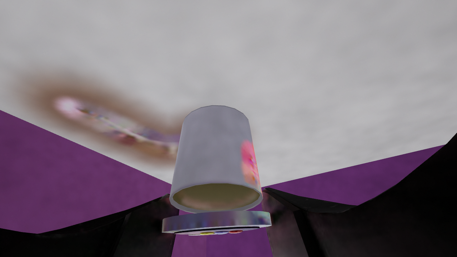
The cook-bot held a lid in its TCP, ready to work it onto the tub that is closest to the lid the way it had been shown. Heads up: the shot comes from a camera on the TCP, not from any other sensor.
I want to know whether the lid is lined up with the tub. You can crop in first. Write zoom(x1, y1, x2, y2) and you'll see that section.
zoom(120, 67, 310, 257)
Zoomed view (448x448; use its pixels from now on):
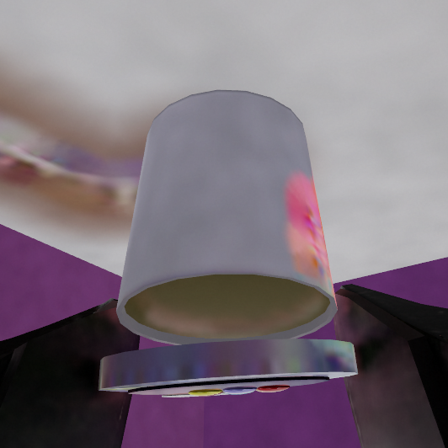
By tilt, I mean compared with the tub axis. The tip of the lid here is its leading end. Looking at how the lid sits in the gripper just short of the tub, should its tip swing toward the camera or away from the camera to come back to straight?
Its tip should swing 10° away from the camera.
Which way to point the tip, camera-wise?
Away from the camera.
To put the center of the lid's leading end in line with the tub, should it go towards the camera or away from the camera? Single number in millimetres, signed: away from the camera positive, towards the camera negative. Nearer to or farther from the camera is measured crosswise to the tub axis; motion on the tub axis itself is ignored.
0.0
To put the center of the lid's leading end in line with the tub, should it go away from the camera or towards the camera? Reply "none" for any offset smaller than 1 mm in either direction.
none
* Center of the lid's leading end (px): (229, 355)
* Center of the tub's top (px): (228, 316)
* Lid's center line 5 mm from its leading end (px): (230, 383)
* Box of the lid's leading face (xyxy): [100, 338, 353, 366]
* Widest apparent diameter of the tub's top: 139 px
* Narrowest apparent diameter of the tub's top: 48 px
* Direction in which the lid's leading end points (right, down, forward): [-0.06, -0.89, 0.45]
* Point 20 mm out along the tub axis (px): (228, 429)
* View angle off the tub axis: 71°
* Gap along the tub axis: 7.4 mm
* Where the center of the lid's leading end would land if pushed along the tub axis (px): (228, 316)
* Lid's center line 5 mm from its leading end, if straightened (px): (229, 382)
